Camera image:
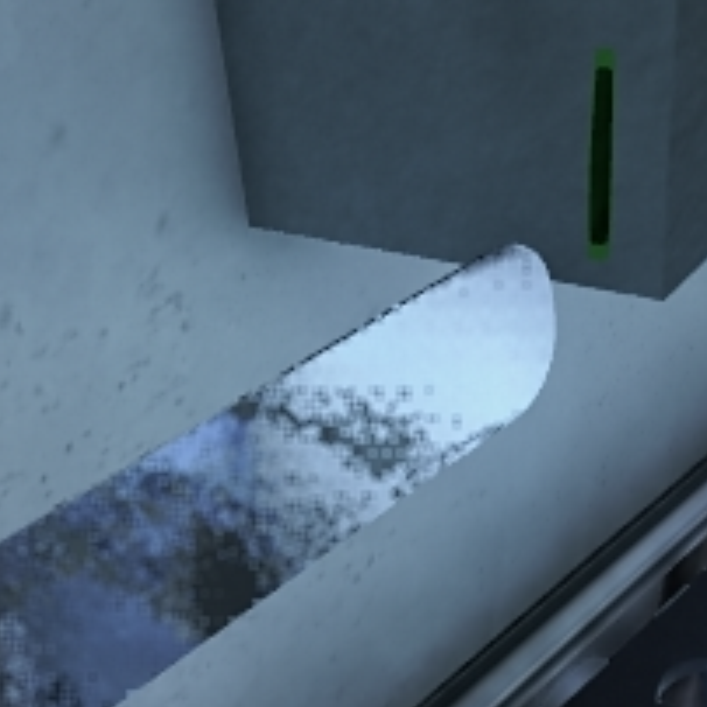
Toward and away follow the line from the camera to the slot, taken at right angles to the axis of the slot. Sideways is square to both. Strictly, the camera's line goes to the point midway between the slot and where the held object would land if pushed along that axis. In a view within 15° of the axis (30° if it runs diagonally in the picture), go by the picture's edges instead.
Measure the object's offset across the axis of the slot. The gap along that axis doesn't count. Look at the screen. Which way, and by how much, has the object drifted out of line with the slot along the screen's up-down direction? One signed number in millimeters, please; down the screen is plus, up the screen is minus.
+12.1 mm
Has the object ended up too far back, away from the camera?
Yes
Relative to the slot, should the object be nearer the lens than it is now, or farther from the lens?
Nearer
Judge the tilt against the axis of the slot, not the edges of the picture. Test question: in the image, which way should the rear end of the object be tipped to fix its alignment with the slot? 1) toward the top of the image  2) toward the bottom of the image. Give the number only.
2
